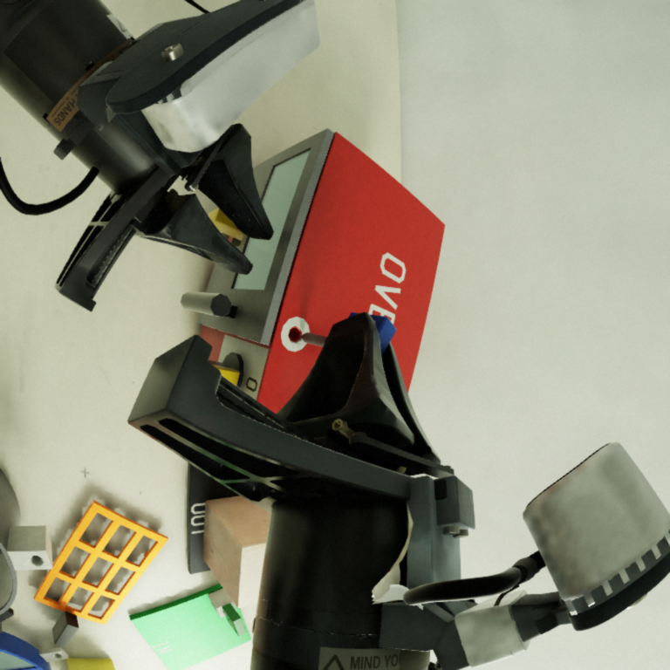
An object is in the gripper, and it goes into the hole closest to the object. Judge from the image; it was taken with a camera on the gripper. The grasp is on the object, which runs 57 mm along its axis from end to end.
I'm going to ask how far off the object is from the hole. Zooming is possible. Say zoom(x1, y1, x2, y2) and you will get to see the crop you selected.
zoom(250, 290, 350, 390)
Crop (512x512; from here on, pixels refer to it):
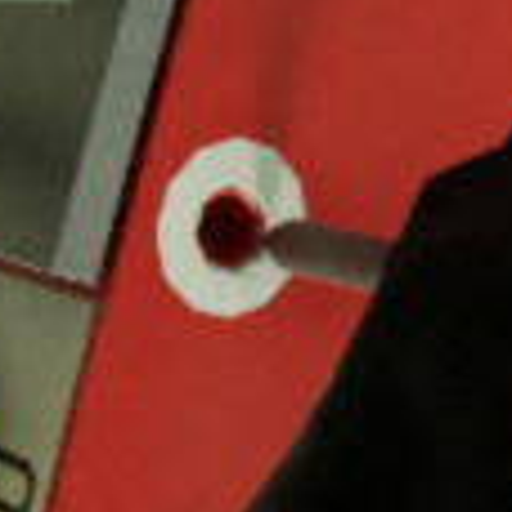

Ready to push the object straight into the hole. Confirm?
No. Shift the object 4 mm to the near side. Then slide it straight in.
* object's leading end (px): (267, 239)
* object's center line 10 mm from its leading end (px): (320, 251)
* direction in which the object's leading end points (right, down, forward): [-0.66, -0.13, 0.74]
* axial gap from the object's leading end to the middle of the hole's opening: 2 mm
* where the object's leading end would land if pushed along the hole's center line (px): (257, 236)
